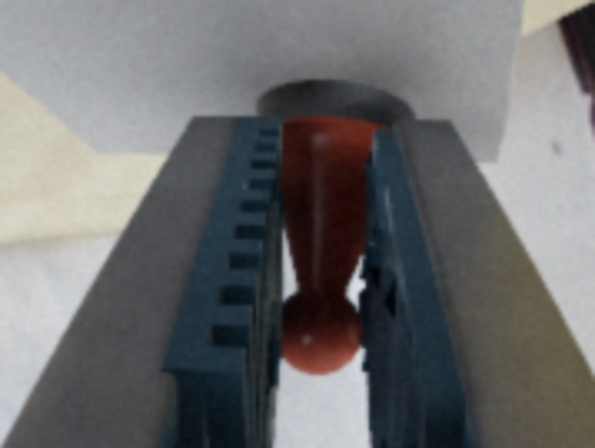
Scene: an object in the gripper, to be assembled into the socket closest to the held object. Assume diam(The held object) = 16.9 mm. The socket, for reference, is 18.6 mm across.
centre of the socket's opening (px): x=335, y=115
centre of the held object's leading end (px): x=335, y=138
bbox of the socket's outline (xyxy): [255, 79, 415, 145]
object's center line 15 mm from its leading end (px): x=323, y=271
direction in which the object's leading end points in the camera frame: [0.10, -0.98, 0.15]
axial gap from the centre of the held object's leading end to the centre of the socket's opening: 4 mm
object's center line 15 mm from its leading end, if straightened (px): x=323, y=269
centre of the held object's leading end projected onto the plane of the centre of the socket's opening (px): x=338, y=108
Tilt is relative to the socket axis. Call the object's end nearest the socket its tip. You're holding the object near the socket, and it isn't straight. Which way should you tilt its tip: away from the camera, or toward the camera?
away
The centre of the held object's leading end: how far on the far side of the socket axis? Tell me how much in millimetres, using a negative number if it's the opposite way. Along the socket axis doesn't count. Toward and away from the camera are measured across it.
-2
